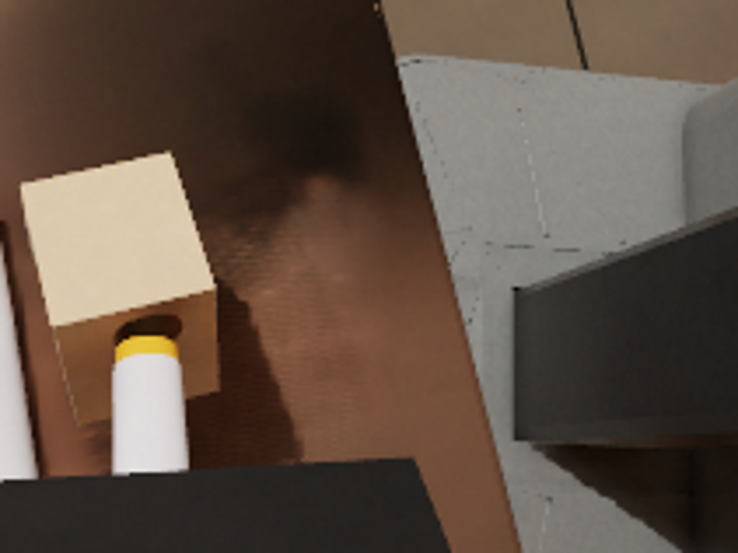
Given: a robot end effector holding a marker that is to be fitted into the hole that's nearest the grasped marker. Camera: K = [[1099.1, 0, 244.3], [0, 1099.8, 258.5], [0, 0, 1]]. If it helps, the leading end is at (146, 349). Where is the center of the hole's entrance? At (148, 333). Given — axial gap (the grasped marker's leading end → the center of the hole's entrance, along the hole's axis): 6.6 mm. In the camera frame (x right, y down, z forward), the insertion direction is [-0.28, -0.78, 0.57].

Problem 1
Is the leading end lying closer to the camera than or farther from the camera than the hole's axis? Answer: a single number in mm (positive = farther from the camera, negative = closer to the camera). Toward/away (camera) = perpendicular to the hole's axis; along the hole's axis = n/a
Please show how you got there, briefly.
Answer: Leading end at (146, 349), hole at (148, 333)
Gap along the axis ≈ 6.6 mm
Pushed straight in, it lands at (140, 326)
Its miss has a component of 9.0 px closer to the camera
Scale that way ≈ 2.28 px/mm
Offset = 9.0 / 2.28 = 3.9 mm
Answer: -3.9
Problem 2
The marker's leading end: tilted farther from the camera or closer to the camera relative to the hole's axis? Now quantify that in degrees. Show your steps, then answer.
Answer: Leading end at (146, 349)
20 mm back along its center line: (149, 425)
If it were straight, that would be at (167, 423)
The difference has a component of 1.3 px closer to the camera
At about 2.12 px/mm, that's 1.3 / 2.12 = 0.6 mm
Its tail end leans asin(0.6 / 20) = 2° that way, so its leading end points farther from the camera
Answer: 2° farther
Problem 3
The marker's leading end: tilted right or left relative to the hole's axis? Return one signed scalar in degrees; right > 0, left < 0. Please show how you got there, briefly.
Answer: Leading end at (146, 349)
20 mm back along its center line: (149, 425)
If it were straight, that would be at (167, 423)
The difference has a component of 17.5 px left
At about 4.56 px/mm, that's 17.5 / 4.56 = 3.8 mm
Its tail end leans asin(3.8 / 20) = 11° that way, so its leading end points right
Answer: 11
